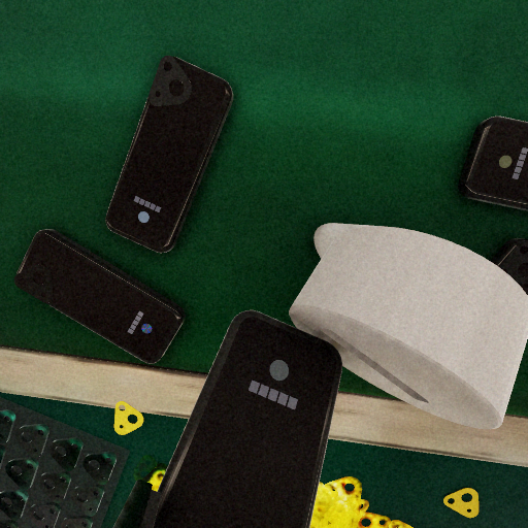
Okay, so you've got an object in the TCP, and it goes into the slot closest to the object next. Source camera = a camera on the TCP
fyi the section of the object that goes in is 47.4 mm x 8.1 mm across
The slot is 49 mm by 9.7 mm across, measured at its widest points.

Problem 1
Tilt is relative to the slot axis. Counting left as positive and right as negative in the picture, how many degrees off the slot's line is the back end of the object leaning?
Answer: -14.3°

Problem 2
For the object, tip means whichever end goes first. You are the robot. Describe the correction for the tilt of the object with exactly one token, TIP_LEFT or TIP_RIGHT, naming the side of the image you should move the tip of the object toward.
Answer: TIP_RIGHT

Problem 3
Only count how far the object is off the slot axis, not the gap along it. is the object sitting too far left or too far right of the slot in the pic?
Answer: too far left

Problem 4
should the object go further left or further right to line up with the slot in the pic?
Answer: further right

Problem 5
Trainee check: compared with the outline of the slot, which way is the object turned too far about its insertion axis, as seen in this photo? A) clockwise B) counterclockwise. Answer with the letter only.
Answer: B

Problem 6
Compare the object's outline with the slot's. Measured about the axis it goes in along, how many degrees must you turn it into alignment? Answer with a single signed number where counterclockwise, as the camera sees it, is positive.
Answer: -6.0 degrees

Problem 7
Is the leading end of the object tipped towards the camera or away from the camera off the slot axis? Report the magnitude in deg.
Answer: 7.0 deg away
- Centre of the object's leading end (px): (291, 327)
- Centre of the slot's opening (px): (374, 365)
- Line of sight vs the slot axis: 77.1 deg
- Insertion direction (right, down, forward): [0.55, -0.77, 0.32]
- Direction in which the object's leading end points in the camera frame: [0.34, -0.80, 0.49]
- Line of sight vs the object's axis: 70.6 deg
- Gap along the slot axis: 4.7 mm
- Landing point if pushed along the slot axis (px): (297, 318)
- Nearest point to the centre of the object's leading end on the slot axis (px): (368, 376)
